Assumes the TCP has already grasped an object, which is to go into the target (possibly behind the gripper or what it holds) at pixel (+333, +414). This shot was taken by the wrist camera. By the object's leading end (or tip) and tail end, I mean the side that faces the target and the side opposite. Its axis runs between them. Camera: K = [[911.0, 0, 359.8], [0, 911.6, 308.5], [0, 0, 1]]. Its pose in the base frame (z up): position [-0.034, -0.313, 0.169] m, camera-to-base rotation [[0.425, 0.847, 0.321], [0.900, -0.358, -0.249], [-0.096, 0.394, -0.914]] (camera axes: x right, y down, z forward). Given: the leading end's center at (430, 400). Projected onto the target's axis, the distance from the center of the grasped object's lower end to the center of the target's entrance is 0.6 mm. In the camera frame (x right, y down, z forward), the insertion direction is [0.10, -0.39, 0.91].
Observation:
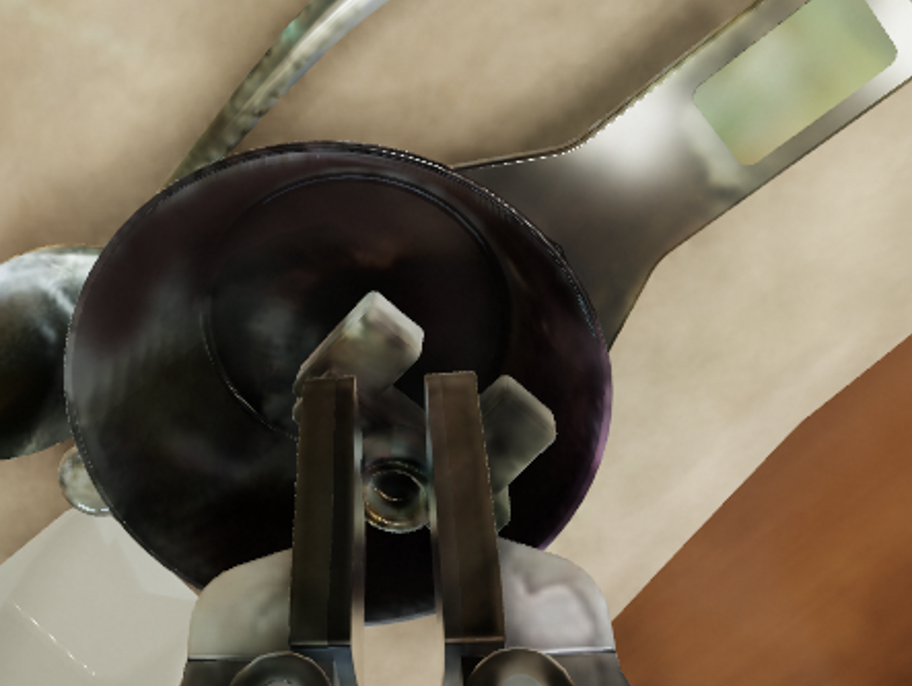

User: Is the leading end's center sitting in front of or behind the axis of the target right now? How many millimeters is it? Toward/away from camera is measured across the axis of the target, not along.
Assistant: in front, 5.8 mm
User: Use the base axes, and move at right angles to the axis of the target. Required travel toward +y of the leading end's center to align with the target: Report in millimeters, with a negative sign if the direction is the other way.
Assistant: -16.0
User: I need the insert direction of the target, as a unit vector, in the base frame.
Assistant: [0.00, 0.00, -1.00]
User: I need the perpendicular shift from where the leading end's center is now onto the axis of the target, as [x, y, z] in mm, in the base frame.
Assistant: [-3.3, -16.0, 0.0]
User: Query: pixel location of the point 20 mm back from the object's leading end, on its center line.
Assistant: (425, 469)
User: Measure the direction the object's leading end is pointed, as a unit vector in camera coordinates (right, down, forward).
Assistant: [0.11, -0.40, 0.91]
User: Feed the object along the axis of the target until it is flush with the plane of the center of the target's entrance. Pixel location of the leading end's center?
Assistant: (430, 398)
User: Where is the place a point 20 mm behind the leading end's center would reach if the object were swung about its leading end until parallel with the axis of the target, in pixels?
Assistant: (426, 469)
